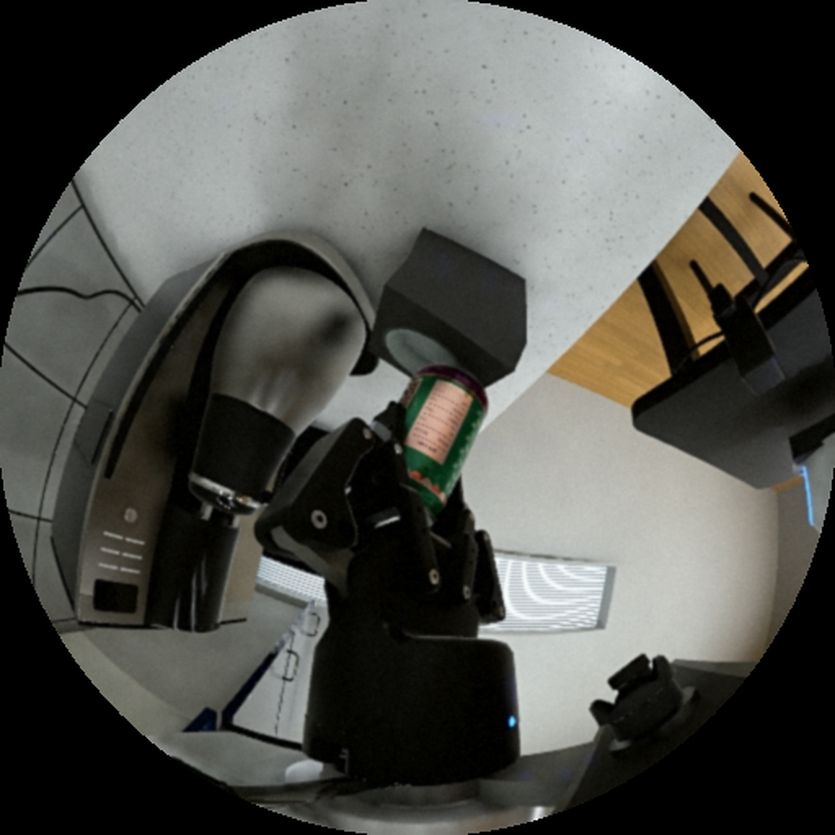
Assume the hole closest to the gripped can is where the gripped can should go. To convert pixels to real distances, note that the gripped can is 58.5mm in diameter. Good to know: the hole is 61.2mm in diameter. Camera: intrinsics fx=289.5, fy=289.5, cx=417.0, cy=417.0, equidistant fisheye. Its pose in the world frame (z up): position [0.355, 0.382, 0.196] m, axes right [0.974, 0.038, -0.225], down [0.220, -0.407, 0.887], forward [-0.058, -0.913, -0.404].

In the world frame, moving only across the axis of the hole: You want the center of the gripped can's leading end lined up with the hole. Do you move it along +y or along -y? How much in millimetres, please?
Hard to tell from this view: somewhere between 1.0 mm +y and 11.0 mm +y. I'd look again from closer, or from another side.
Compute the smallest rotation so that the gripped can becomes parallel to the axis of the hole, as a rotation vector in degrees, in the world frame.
[13, -4, 3]
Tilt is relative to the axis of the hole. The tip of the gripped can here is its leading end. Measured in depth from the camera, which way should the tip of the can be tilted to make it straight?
Toward the camera
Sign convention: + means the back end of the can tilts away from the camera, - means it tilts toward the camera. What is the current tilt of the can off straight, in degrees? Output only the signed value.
-14
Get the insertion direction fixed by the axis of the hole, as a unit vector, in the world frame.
[0.28, 0.09, -0.96]
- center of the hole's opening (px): [421, 358]
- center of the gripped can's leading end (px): [452, 389]
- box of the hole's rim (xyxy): [386, 329, 458, 384]
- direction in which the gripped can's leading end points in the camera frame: [0.42, -0.75, 0.51]
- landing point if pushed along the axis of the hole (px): [458, 378]
